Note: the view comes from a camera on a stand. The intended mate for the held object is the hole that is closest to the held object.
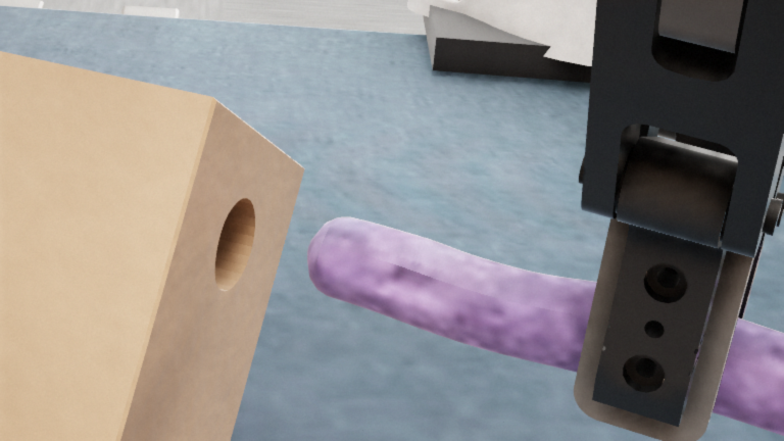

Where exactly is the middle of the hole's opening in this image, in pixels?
(235, 245)

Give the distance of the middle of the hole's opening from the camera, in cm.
27.6 cm

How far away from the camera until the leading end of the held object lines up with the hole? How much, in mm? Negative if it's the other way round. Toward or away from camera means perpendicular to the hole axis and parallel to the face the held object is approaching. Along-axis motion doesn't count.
-0.5

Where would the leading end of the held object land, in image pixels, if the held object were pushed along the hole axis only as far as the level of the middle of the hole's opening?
(240, 230)

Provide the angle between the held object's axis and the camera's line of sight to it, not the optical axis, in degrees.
71

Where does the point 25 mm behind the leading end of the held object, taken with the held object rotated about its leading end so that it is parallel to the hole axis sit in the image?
(446, 279)

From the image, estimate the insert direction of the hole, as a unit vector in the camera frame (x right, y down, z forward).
[-0.94, -0.22, 0.26]

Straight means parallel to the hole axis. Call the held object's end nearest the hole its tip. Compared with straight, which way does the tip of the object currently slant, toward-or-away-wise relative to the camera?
Away from the camera

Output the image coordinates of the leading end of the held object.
(312, 247)

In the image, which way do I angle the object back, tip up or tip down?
Tip down

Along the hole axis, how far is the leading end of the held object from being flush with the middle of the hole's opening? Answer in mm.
14.1 mm

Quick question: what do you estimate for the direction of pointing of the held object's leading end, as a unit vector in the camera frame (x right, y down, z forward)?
[-0.91, -0.28, 0.29]

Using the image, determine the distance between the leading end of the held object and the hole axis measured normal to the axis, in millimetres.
2.9
